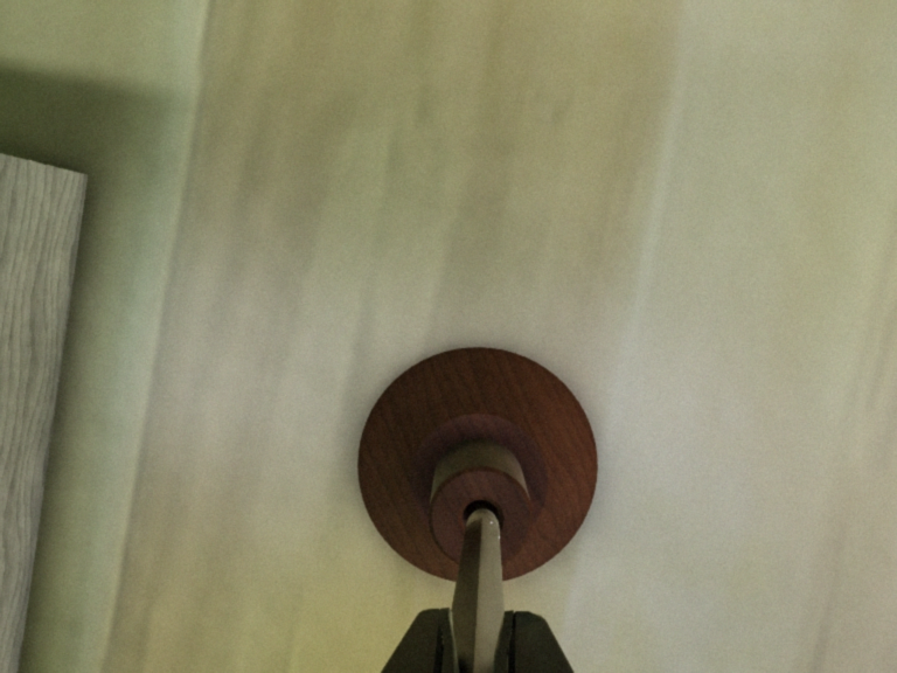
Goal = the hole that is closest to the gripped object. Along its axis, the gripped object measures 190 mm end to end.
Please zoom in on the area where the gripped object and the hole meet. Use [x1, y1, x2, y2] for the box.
[370, 430, 540, 600]
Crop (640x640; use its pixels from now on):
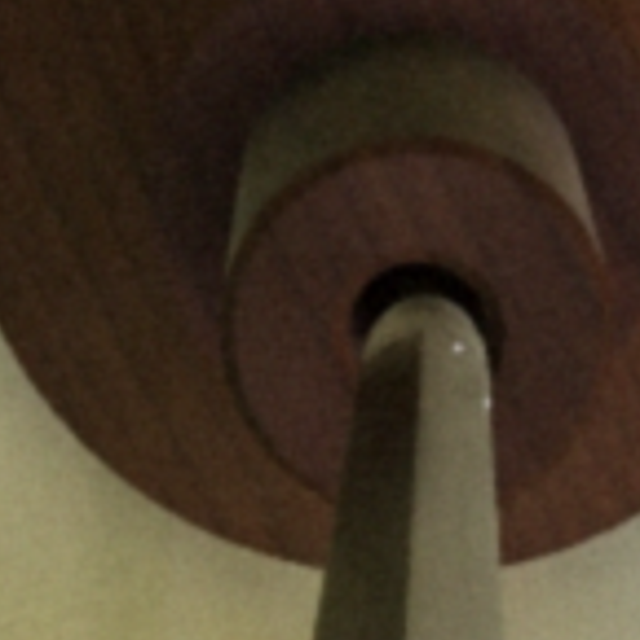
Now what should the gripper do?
Swing the gripped object's back end 8 degrees away from the camera, pivoting on its leading end. Move the gripped object 2.8 mm away from the camera. Then slide it straight in.
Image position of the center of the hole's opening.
(418, 334)
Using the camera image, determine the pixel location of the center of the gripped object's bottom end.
(425, 347)
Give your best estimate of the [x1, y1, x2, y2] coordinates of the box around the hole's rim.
[339, 257, 496, 411]
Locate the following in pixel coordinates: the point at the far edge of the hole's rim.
(423, 411)
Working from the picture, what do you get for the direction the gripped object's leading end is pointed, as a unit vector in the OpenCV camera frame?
[0.04, 0.06, 1.00]
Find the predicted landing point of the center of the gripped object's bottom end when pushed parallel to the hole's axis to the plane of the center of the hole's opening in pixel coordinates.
(421, 292)
